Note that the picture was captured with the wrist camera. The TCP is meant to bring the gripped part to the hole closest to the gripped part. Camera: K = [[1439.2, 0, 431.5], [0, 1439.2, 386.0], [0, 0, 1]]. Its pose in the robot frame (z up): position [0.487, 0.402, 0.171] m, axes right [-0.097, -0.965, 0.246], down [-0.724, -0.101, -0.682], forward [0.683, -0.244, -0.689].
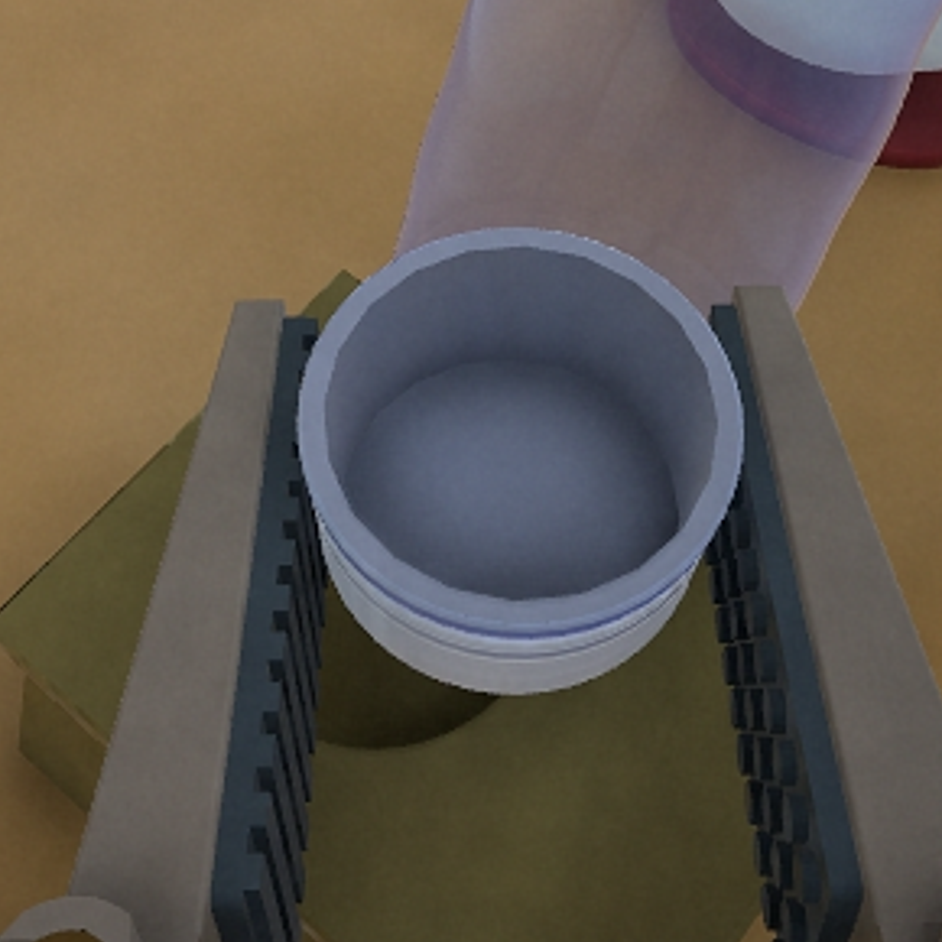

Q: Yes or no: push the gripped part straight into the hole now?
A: No. Move the gripped part 12.7 mm to the left and 4.2 mm away from the viewer. Then slide it straight in.
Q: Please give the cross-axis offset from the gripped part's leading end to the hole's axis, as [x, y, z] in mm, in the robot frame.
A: [5.6, 12.1, -1.6]
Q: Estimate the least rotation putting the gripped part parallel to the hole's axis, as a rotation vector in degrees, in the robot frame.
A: [1, 0, 0]
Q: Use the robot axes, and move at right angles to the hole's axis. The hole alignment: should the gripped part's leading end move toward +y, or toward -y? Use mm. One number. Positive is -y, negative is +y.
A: -12.1
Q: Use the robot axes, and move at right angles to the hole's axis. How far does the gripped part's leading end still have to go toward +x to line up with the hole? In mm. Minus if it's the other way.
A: 5.6
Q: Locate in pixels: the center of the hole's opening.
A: (375, 577)
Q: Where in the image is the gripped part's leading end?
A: (508, 515)
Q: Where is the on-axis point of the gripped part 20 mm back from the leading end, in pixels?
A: (519, 417)
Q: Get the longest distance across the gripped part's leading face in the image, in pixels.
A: 371 px
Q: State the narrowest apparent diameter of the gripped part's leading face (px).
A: 343 px
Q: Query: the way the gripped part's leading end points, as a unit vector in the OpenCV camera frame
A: [0.00, 0.46, 0.89]
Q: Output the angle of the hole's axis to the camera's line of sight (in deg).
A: 19 degrees
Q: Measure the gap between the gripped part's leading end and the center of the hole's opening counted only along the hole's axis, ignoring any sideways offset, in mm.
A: 29.7 mm
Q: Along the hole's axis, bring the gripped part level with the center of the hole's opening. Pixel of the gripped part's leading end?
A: (493, 618)
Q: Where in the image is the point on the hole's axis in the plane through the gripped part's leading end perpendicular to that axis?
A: (366, 468)
